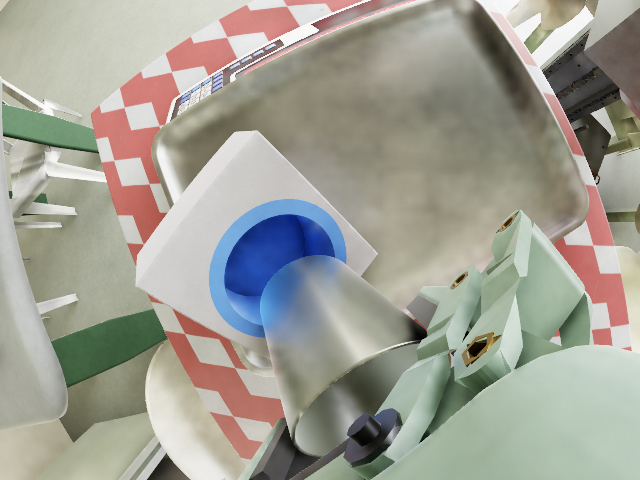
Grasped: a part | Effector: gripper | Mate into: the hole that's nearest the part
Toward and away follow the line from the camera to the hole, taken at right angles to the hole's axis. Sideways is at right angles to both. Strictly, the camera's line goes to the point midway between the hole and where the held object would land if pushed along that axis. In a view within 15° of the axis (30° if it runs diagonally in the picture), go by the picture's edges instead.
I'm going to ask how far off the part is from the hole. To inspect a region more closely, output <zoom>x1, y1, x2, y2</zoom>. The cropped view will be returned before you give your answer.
<zoom>180, 190, 470, 480</zoom>
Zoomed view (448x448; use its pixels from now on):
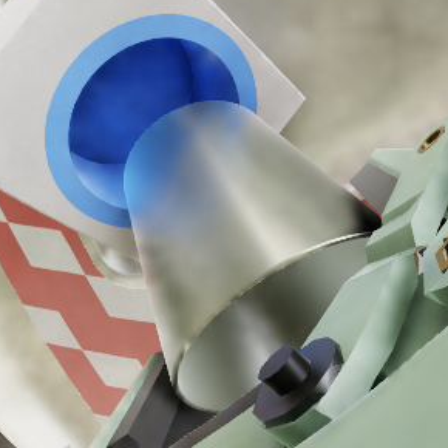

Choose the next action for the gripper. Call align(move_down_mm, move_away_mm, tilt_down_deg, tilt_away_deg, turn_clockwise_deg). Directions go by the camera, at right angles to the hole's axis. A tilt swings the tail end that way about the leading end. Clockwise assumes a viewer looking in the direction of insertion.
align(-0.5, -19.2, -10, 0, 0)
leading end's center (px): (199, 169)
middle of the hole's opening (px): (159, 129)
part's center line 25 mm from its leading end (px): (227, 214)
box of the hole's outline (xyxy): [68, 37, 239, 210]
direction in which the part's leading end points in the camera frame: [-0.37, -0.41, 0.83]
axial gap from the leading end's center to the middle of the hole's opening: 6 mm
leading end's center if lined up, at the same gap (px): (167, 136)
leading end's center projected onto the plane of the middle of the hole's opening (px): (191, 161)
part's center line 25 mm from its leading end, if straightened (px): (237, 204)
